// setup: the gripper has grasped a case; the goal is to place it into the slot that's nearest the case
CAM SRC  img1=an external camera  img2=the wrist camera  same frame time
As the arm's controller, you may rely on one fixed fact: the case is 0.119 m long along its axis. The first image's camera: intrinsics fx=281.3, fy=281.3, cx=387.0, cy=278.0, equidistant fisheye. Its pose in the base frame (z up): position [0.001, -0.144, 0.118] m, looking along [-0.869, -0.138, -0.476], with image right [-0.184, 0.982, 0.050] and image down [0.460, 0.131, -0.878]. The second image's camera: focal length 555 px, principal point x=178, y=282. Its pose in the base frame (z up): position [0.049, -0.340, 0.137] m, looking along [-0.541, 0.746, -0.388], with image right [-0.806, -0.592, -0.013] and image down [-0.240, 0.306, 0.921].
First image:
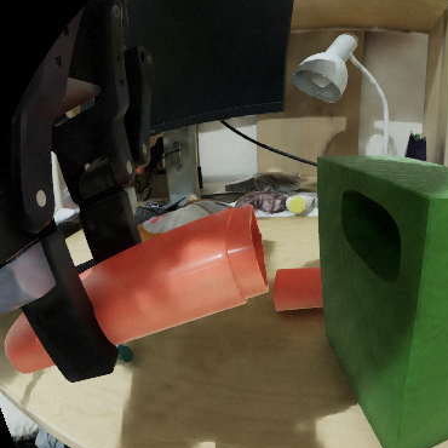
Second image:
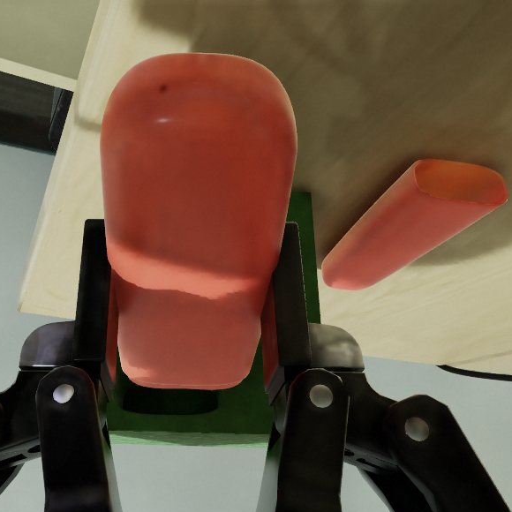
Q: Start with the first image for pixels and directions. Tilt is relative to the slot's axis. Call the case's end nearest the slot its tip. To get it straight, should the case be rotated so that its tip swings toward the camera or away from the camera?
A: Away from the camera

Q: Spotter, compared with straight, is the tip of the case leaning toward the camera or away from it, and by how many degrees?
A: Toward the camera, 4°

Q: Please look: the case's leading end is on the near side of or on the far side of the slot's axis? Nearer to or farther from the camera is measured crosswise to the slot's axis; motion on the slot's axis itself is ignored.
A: Far side

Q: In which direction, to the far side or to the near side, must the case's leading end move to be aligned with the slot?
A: Near side

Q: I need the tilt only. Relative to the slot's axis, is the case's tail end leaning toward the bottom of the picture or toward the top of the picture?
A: Down

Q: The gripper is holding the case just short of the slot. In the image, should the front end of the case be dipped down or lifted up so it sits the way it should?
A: down

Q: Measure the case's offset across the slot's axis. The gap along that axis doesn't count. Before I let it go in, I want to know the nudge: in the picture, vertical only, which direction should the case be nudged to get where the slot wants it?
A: Down

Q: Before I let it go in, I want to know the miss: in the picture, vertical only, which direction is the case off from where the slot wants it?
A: Up

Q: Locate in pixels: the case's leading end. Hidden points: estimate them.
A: x=258, y=241

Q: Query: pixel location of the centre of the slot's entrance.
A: x=364, y=229

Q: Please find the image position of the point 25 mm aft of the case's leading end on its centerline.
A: x=182, y=267

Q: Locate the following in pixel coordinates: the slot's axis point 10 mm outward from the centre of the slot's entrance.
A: x=331, y=234

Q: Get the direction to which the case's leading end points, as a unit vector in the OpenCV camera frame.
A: [0.90, -0.30, 0.32]

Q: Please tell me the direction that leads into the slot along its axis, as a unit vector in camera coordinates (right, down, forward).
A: [0.89, -0.17, 0.41]

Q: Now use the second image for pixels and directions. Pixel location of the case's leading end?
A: x=185, y=364

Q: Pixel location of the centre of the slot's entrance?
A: x=167, y=388

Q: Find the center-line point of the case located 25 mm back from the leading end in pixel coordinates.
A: x=187, y=331

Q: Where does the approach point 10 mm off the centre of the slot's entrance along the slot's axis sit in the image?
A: x=166, y=382

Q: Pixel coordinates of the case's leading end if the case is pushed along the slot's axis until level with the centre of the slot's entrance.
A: x=185, y=384

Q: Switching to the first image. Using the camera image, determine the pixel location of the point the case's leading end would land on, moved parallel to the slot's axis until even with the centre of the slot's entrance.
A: x=355, y=228

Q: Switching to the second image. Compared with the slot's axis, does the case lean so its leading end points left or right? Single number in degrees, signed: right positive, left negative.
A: -1
